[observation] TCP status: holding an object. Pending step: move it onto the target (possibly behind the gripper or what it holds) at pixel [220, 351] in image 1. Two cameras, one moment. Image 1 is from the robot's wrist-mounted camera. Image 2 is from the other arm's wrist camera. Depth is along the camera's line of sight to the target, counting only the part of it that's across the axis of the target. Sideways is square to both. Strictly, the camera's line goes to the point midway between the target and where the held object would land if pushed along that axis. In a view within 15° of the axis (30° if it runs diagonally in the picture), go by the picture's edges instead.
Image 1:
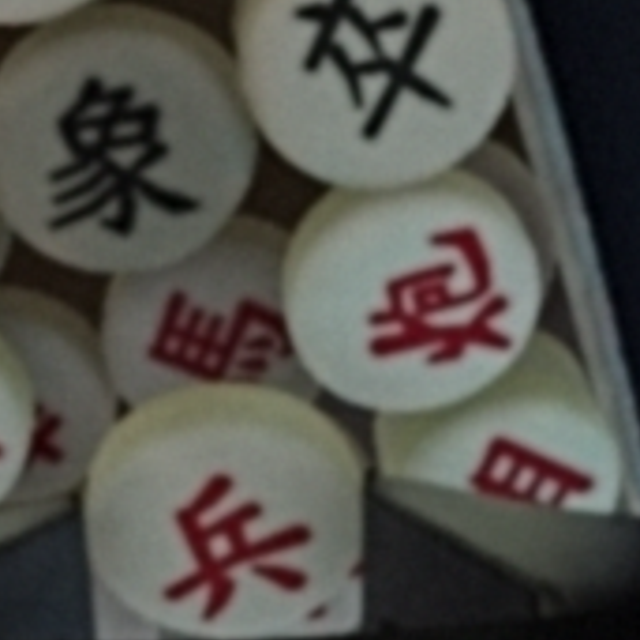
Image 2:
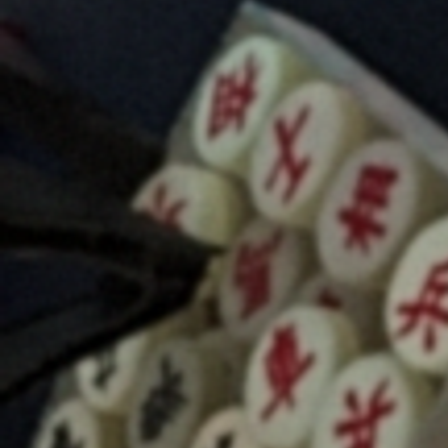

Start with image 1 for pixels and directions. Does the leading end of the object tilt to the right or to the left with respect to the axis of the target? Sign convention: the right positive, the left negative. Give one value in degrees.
+0.9
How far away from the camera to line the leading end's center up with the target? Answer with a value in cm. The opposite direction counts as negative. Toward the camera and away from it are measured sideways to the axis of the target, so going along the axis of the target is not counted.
-0.3
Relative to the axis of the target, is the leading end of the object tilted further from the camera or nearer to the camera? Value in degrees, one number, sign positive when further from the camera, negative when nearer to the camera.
-0.3
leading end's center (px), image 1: (224, 484)
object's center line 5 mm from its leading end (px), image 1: (224, 516)
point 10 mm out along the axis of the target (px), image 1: (221, 401)
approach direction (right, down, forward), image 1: [0.04, -0.33, 0.94]
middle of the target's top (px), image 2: (256, 274)
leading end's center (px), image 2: (188, 244)
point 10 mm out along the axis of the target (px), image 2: (220, 265)
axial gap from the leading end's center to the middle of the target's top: 2.1 cm
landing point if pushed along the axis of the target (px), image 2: (264, 264)
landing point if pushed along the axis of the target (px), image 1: (222, 371)
